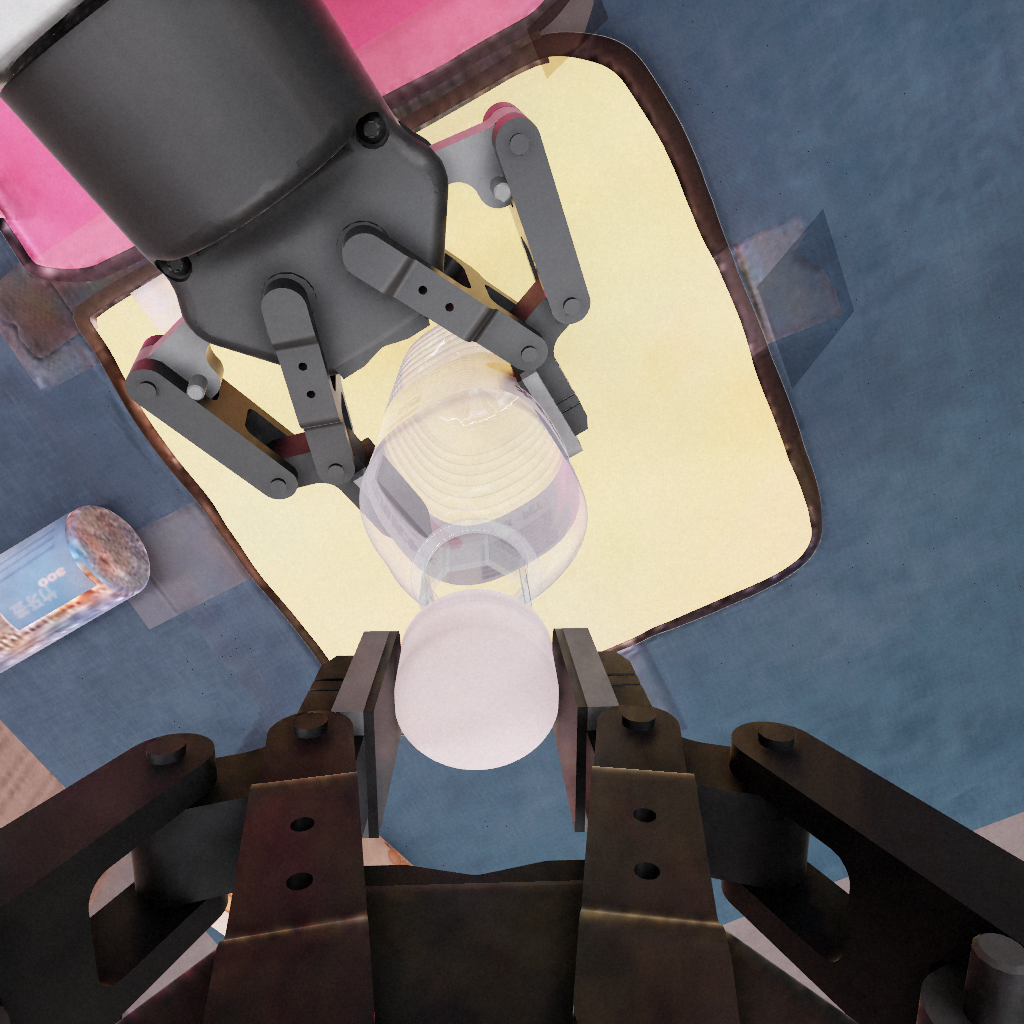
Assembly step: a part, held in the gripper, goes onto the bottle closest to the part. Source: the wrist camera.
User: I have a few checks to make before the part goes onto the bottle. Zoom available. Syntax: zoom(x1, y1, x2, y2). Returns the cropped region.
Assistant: zoom(330, 460, 620, 750)
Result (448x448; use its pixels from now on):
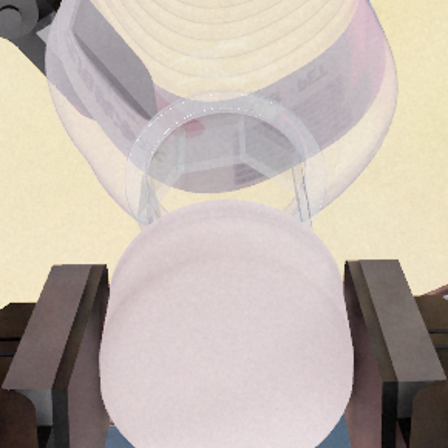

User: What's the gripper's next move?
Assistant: Tilt the part's back end 2.6 degrees away from the camera, pivoting on its leading end. Shift the part 1.5 mm toward the camera. Then slide it straight on.

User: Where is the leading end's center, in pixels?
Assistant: (226, 304)

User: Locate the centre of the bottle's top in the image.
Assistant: (227, 233)

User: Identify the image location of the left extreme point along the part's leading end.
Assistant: (108, 306)

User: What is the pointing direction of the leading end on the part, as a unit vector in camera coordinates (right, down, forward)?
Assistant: [-0.04, -0.36, 0.93]

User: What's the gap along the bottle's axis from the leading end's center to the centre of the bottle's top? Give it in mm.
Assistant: 16.3 mm

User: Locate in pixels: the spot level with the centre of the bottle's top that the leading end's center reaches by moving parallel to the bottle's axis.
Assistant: (226, 242)

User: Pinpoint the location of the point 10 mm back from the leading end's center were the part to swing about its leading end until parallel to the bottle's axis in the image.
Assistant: (227, 349)

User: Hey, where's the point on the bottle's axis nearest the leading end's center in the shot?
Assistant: (227, 295)

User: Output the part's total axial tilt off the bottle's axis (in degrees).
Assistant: 2.6 degrees

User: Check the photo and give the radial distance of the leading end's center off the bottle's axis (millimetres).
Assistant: 1.5 mm
